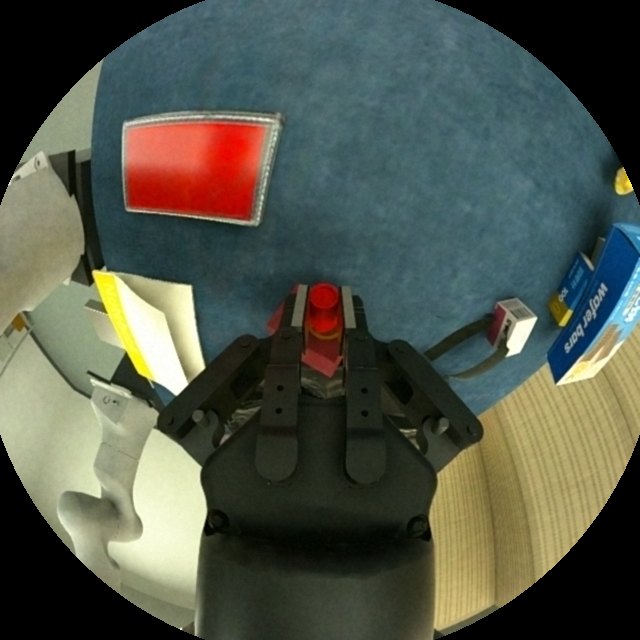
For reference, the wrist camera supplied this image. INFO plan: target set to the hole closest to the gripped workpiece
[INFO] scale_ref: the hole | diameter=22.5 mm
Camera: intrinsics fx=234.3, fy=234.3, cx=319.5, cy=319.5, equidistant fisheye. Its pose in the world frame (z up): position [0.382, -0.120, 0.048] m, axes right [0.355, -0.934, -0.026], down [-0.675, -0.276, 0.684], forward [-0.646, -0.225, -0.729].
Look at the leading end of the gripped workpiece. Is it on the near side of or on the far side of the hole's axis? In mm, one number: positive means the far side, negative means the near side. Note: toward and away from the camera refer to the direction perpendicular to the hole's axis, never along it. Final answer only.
-2.9
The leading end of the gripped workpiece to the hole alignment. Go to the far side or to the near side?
far side
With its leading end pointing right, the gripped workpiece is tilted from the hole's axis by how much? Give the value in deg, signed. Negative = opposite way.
0.6
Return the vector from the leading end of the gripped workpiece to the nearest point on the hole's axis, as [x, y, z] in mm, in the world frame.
[1.7, -1.9, -2.7]
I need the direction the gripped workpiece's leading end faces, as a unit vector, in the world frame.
[-0.89, -0.32, -0.32]
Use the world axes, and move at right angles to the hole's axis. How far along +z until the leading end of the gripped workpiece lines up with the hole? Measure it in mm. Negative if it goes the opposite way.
-2.7
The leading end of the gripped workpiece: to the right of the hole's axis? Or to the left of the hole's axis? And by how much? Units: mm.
left, 2.3 mm
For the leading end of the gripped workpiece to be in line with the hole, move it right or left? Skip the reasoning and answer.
right
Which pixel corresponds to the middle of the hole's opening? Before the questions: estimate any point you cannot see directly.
(326, 321)
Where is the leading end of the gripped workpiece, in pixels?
(323, 320)
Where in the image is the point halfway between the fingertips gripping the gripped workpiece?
(323, 304)
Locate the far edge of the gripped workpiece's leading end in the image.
(323, 309)
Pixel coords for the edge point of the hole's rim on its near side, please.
(325, 336)
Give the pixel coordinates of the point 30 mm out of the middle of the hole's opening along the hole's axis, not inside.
(328, 298)
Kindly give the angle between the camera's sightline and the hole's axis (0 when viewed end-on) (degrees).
27.4°
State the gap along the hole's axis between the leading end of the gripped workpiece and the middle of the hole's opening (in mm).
6.6 mm
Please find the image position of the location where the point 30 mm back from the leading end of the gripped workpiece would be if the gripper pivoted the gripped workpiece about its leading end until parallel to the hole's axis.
(324, 296)
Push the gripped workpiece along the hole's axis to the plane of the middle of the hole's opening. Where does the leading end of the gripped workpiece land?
(322, 325)
